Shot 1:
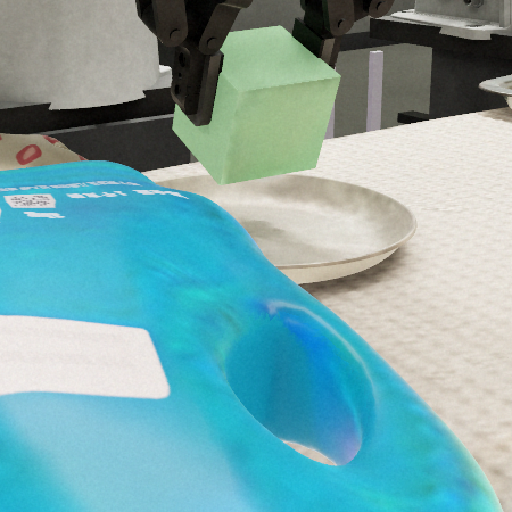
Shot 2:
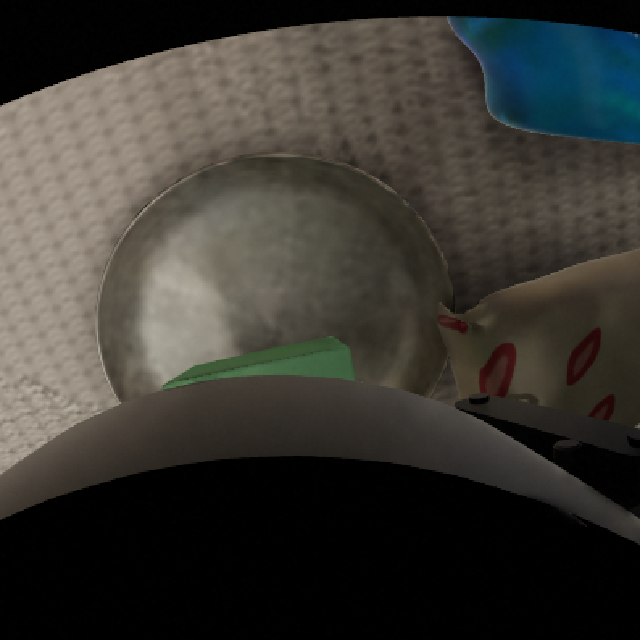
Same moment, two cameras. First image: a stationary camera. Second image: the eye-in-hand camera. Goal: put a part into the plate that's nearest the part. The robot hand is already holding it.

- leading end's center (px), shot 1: (242, 148)
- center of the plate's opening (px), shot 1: (253, 212)
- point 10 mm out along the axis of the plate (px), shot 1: (253, 191)
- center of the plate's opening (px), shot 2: (277, 339)
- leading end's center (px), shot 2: (276, 418)
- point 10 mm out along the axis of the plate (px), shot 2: (278, 351)
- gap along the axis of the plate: 0.0253 m
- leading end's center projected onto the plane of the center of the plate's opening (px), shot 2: (273, 383)
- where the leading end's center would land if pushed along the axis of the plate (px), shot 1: (241, 200)
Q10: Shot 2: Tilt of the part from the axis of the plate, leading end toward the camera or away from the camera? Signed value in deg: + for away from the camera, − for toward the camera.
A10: 20
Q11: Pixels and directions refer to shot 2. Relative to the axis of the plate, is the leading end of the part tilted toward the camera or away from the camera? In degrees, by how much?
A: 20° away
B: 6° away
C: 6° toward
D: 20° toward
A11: A
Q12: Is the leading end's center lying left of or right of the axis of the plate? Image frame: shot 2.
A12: left
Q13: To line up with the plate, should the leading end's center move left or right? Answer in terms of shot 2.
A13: right
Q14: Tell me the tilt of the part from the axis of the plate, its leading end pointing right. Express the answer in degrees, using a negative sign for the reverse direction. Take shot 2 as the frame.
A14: 1
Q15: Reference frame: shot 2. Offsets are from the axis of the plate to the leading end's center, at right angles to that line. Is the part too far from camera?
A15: Yes
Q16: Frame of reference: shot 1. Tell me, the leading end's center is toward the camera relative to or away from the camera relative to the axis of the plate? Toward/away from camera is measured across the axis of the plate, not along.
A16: away
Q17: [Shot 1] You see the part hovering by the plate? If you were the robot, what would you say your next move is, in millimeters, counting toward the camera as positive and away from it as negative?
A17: +18.2 mm
